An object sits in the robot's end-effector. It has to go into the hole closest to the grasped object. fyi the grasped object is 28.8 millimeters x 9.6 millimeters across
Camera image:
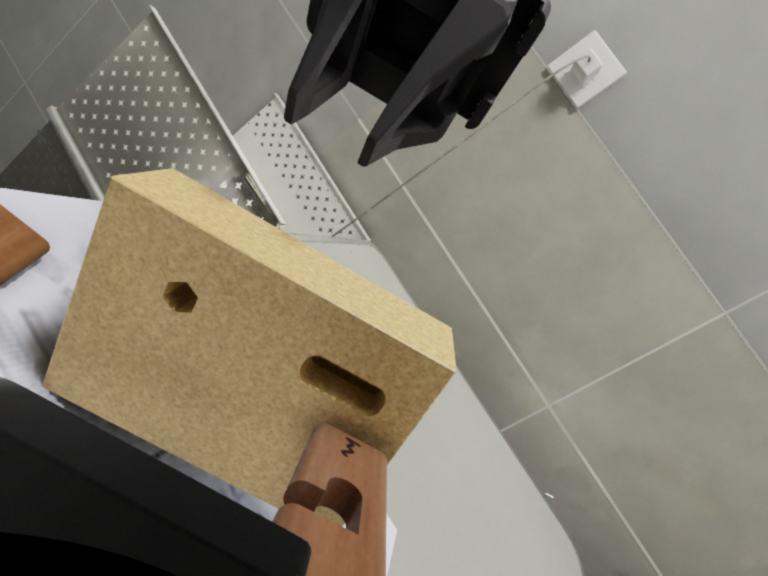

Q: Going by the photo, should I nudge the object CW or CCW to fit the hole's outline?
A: Nudge it 2.5° CW.

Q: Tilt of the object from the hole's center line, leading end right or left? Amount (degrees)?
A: 0.6 deg left

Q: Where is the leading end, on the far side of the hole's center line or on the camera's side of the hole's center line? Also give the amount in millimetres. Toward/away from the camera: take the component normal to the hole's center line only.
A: 19.8 mm to the far side

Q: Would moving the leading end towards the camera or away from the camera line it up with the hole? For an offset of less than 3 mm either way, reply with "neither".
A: towards

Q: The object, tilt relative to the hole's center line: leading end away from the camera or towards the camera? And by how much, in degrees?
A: 15.1 deg away

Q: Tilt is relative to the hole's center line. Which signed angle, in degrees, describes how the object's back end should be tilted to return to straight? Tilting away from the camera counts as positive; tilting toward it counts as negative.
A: +15.1°

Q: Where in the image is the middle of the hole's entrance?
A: (342, 386)

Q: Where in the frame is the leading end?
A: (348, 449)

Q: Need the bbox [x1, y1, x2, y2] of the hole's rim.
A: [299, 355, 385, 416]

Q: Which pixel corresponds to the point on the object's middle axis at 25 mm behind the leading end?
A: (340, 487)

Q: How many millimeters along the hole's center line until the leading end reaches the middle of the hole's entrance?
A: 6.3 mm

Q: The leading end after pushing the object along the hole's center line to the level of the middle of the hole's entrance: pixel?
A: (351, 438)
